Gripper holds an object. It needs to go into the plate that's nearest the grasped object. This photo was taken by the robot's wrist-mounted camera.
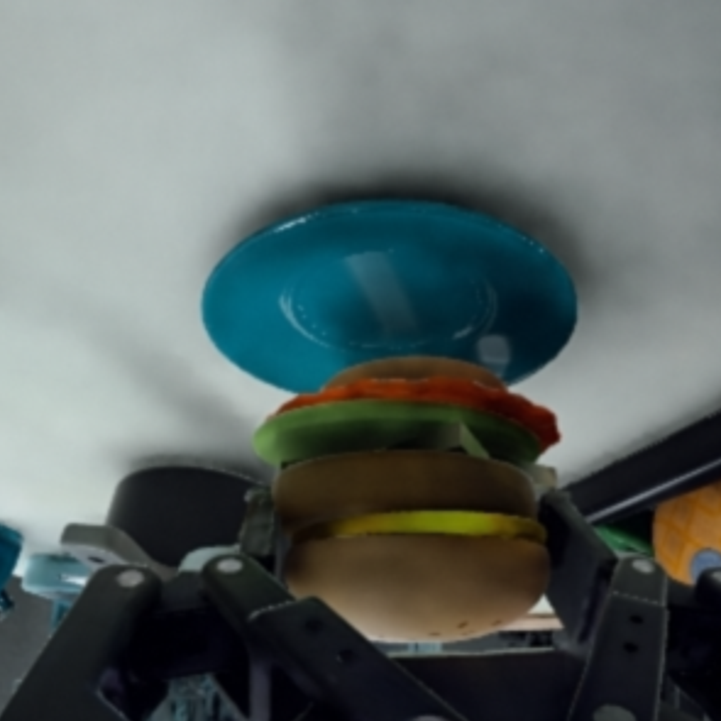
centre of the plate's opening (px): [388, 332]
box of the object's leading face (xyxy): [323, 352, 504, 419]
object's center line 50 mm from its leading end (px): [415, 575]
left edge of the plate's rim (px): [215, 336]
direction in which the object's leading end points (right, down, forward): [0.04, -0.96, 0.26]
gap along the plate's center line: 11.5 mm
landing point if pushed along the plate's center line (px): [413, 353]
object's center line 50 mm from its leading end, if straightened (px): [413, 574]

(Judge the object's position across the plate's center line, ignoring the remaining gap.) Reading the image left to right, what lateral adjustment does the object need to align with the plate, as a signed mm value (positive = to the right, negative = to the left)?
-6.6 mm

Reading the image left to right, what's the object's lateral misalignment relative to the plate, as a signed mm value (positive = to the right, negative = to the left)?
+6.6 mm

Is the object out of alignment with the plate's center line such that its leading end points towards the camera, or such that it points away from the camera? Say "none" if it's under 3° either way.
towards

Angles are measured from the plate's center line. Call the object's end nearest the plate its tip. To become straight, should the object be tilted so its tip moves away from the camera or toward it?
It should be tilted so its tip moves away from the camera.

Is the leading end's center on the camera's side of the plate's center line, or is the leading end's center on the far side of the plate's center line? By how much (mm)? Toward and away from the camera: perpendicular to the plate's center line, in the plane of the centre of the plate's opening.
far side, 11.8 mm

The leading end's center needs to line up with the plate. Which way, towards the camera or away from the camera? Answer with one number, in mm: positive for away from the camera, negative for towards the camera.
-11.8
